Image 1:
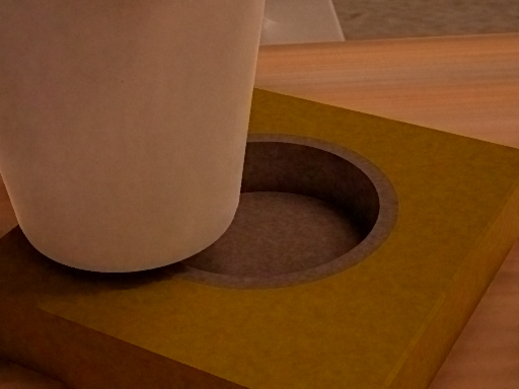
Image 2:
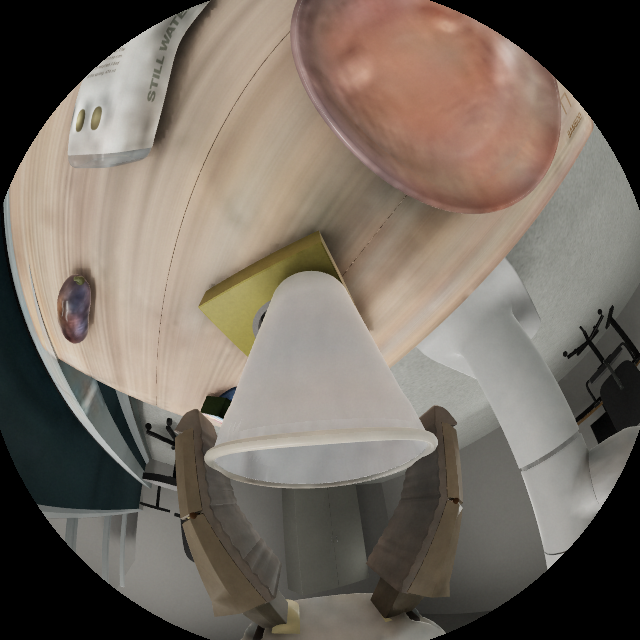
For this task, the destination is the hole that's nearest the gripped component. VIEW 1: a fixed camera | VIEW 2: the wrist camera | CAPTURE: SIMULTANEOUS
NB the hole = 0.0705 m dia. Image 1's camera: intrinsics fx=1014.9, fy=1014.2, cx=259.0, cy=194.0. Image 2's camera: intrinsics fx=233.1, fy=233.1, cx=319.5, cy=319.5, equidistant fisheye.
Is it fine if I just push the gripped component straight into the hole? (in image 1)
No. Shift the gripped component 37 mm right and 5 mm farther from the camera. Then guide it straight in.

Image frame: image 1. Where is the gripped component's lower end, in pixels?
(130, 207)

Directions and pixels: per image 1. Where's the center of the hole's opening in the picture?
(258, 202)

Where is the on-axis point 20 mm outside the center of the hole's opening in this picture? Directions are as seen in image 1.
(256, 143)

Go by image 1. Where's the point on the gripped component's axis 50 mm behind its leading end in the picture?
(112, 44)

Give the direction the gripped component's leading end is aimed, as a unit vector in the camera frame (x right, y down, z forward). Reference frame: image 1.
[0.02, 0.83, 0.55]

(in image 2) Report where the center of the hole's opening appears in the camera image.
(296, 330)

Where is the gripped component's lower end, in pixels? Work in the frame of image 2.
(310, 303)

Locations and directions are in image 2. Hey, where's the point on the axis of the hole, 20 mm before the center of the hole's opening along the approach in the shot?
(296, 346)

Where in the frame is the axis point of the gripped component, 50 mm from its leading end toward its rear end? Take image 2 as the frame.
(313, 350)

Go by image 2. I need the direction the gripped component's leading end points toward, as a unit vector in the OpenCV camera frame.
[-0.08, -0.67, 0.74]

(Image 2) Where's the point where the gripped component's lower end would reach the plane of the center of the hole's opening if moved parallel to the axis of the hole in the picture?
(310, 299)

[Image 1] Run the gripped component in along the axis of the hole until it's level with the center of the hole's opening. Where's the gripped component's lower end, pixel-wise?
(132, 223)

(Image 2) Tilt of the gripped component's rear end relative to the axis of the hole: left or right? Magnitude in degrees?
Left, 0.7°

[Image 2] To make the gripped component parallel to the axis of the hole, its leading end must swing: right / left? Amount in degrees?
Left, 0.7°

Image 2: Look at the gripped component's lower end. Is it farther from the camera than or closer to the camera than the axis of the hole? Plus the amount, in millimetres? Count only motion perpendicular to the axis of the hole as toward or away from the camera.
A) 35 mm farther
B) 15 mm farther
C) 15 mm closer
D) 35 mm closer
D

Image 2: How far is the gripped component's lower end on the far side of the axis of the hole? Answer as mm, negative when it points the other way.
-35
